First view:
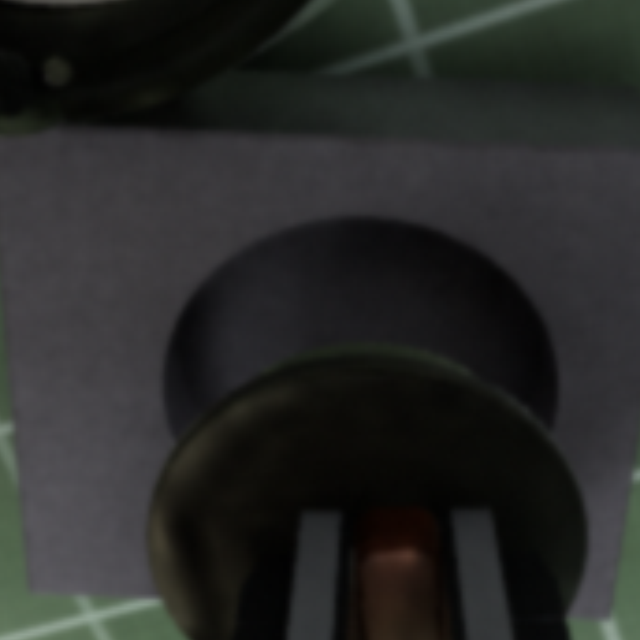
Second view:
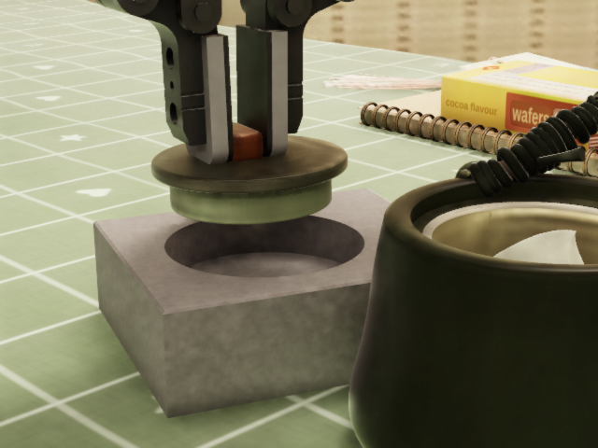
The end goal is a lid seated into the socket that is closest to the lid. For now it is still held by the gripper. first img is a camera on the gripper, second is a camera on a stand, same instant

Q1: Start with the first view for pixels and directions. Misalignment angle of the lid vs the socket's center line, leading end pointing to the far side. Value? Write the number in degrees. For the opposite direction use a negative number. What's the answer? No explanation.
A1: -1
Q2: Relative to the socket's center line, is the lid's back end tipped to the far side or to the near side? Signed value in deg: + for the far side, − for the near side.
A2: 1
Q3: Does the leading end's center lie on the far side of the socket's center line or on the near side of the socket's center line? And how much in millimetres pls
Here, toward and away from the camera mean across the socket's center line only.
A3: Far side, 7.8 mm
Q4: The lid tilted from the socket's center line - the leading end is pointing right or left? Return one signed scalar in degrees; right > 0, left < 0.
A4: -1
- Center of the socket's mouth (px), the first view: (359, 397)
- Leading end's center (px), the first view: (365, 485)
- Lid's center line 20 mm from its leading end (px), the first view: (366, 588)
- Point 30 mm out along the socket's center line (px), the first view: (357, 531)
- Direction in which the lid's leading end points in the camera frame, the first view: [0.02, -0.38, 0.92]
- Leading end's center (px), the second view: (251, 201)
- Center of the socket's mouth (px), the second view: (264, 242)
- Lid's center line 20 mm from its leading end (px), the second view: (248, 137)
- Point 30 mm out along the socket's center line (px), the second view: (262, 145)
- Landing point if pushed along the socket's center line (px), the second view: (252, 235)
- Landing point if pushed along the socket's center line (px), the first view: (365, 439)
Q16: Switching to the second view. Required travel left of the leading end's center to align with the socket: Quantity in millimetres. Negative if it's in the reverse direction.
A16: -3.8
